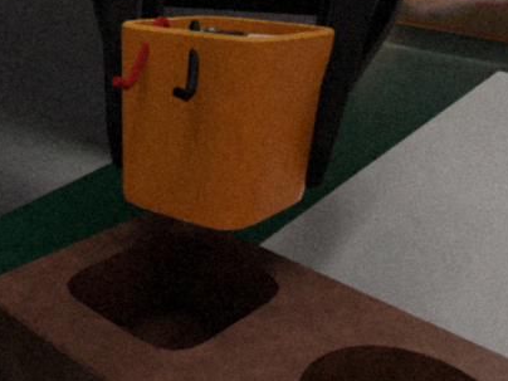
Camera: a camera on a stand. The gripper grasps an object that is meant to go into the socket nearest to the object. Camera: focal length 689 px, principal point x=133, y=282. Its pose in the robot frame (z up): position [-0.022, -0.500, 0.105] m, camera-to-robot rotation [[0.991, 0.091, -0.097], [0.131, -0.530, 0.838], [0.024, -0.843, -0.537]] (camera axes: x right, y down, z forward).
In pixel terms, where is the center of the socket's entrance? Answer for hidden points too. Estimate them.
x=173, y=284
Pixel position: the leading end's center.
x=213, y=200
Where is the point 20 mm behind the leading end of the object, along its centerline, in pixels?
x=222, y=102
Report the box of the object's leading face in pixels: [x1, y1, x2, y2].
[124, 174, 300, 233]
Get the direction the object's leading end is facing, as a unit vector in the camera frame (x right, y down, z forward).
[-0.04, 0.90, 0.43]
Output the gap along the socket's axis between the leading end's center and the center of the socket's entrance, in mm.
17
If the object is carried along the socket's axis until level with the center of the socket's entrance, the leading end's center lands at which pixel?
x=206, y=270
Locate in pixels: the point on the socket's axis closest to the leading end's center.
x=178, y=212
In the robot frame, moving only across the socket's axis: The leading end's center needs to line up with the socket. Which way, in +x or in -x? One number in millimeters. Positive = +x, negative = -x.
-7
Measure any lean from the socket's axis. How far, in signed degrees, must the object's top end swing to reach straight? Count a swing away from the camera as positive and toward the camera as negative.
-7°
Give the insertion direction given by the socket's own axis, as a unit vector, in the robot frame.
[0.00, 0.00, -1.00]
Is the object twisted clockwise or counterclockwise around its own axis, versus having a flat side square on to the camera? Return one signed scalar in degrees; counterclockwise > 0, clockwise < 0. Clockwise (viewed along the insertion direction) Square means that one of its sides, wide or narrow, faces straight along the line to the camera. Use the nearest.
-31
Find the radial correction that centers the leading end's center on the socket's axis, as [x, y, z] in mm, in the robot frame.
[-6.8, -7.0, 0.0]
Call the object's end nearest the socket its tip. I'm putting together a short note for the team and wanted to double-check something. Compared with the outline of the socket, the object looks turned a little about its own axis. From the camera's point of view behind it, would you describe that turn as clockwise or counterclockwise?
Counterclockwise
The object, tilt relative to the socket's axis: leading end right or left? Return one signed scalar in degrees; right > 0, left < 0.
0
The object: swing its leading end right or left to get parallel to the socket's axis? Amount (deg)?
0°
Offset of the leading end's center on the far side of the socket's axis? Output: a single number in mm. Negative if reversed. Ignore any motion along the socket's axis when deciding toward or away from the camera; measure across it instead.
7
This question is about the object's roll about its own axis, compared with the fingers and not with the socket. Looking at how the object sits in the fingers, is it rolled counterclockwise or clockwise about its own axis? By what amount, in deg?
29° clockwise
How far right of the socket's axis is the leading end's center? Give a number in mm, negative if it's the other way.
7
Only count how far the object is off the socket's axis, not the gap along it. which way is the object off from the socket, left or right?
right
